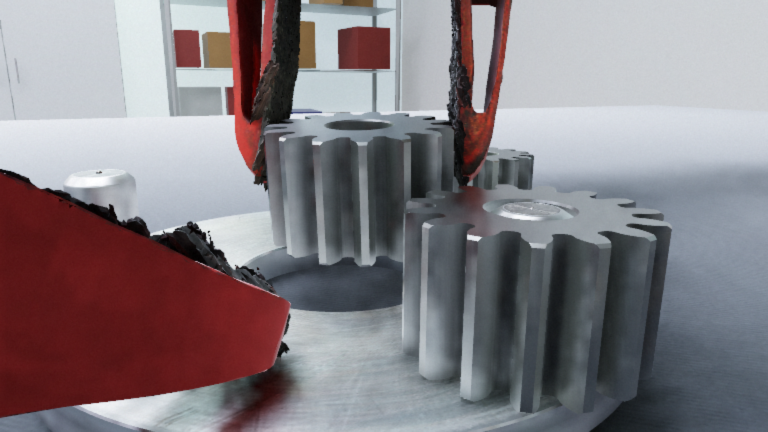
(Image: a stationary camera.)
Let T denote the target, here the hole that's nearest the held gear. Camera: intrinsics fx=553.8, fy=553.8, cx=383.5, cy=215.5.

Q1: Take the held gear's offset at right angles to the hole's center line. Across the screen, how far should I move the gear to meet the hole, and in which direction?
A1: 4.7 mm to the left
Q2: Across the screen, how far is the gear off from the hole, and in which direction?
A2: 4.7 mm to the right
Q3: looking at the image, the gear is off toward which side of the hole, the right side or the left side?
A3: the right side
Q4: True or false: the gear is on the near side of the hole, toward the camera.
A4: True
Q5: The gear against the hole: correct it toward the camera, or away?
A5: away
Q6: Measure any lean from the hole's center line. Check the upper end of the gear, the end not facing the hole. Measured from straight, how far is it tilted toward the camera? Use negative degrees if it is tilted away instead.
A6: 4°
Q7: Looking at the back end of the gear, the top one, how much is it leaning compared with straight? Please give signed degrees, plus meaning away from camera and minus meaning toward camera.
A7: -4°
